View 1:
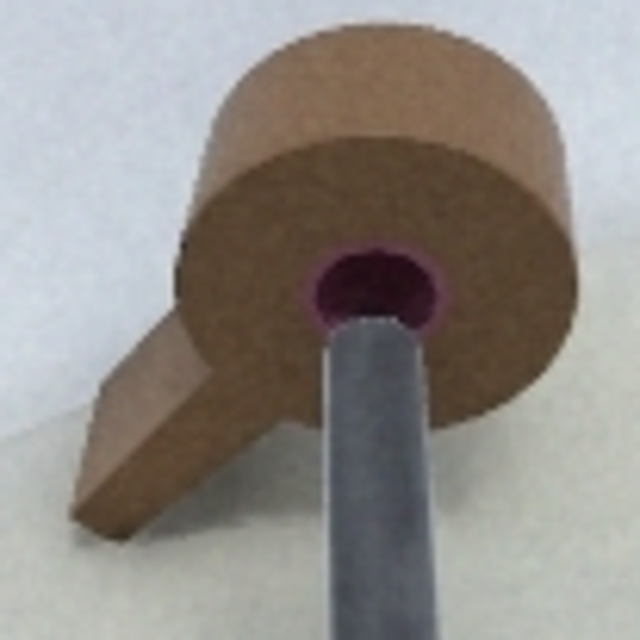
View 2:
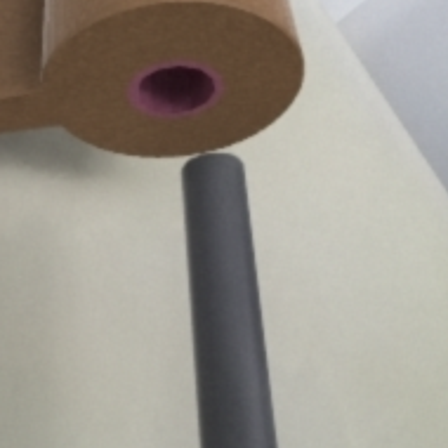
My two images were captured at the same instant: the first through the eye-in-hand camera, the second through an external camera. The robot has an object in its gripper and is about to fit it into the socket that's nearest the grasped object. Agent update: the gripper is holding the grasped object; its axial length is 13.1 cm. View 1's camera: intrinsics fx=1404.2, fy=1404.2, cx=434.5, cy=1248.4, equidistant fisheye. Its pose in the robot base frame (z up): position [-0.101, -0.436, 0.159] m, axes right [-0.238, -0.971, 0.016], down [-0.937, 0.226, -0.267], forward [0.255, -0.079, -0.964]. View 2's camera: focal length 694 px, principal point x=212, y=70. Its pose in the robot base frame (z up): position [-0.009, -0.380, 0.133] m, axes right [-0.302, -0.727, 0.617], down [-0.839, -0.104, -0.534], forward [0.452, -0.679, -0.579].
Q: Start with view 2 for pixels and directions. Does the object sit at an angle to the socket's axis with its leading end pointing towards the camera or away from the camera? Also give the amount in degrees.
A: towards, 7.3°

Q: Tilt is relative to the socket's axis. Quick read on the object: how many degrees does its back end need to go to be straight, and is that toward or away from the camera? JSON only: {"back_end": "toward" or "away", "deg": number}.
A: {"back_end": "toward", "deg": 7.3}

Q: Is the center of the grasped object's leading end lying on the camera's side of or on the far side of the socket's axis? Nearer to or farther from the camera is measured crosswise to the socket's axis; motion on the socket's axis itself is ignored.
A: camera's side

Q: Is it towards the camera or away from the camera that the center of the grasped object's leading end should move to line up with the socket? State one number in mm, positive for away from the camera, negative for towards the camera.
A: +5.3

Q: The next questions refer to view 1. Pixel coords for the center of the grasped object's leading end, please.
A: x=372, y=343

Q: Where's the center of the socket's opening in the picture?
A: x=375, y=297

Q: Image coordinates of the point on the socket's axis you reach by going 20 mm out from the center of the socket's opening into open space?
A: x=369, y=390

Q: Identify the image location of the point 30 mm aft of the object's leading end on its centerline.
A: x=380, y=537

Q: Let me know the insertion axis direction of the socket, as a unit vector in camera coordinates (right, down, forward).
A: [0.01, -0.96, 0.27]

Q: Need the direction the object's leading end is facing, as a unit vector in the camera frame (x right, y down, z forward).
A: [-0.05, -0.99, 0.15]

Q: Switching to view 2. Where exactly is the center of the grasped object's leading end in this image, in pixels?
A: x=212, y=161

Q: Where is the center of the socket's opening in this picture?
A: x=175, y=90

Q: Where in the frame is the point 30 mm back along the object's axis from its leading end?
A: x=229, y=345

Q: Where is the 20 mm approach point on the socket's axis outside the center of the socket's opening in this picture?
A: x=184, y=180

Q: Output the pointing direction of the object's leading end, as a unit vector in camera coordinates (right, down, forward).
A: [-0.09, -0.86, 0.50]

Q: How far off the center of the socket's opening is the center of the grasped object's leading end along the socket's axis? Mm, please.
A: 19.8 mm

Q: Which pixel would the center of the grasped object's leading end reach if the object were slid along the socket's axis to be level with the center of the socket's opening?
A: x=200, y=71

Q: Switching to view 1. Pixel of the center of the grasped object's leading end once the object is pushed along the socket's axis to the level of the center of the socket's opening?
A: x=378, y=252
